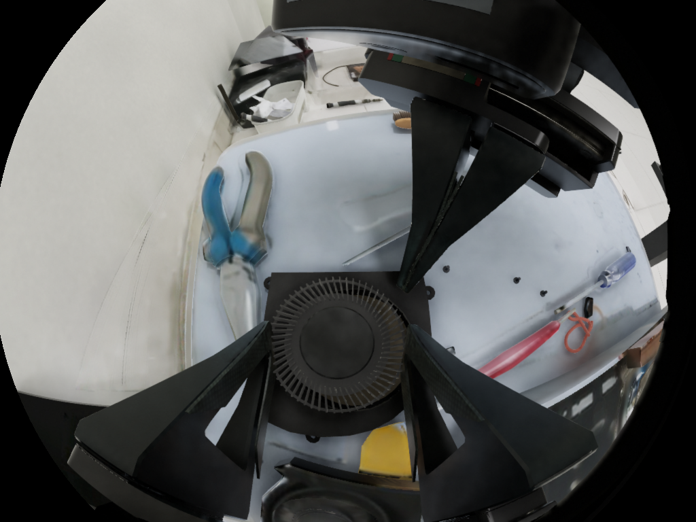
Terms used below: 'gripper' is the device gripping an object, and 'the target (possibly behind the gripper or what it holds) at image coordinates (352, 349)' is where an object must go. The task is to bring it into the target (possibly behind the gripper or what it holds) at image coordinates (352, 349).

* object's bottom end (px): (337, 343)
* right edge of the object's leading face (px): (405, 343)
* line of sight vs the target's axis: 5°
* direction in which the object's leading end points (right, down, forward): [-0.02, 0.47, 0.88]
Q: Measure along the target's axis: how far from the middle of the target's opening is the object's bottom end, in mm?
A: Can't tell exactly when looking along the axis: probably 7 to 20 mm. A look from the side would help.
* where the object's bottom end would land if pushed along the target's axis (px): (341, 344)
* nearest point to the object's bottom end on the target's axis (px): (348, 349)
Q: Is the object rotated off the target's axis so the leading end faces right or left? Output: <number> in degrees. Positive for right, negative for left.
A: -7
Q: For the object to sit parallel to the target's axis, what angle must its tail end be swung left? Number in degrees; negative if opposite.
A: 7
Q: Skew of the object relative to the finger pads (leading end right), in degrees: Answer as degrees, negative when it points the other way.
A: 1
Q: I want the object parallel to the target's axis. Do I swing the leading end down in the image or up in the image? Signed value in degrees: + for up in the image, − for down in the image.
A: 7
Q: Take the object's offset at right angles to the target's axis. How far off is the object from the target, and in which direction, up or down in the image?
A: 2 mm up
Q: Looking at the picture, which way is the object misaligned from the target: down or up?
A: Up
